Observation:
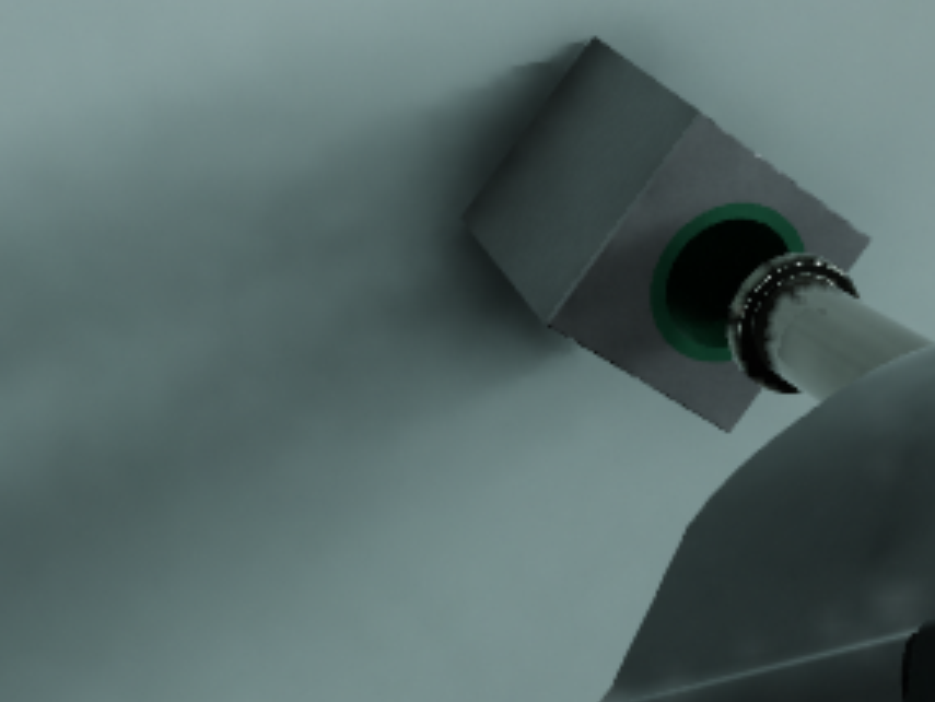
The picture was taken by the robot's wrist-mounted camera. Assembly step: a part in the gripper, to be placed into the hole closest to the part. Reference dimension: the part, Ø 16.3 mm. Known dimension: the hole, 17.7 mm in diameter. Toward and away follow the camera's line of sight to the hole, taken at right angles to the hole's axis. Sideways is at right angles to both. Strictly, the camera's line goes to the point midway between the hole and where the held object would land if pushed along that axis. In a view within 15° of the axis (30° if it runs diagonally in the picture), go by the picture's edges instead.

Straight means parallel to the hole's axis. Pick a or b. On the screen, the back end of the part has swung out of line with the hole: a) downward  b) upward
b

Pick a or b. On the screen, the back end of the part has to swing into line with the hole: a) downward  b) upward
a

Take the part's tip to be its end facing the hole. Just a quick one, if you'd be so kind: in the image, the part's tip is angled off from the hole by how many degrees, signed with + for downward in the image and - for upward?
+5°

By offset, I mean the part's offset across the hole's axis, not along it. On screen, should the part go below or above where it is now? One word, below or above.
below

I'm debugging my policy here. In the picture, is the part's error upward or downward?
Upward

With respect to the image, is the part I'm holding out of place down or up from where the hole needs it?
up

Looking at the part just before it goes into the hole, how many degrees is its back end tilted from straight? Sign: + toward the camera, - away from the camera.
+6°

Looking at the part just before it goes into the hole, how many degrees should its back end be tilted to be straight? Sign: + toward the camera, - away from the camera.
-6°

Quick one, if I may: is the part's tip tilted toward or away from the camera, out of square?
Away

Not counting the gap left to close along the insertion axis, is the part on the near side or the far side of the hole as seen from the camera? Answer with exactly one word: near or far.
near

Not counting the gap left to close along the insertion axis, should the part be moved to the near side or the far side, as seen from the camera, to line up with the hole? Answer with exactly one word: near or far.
far
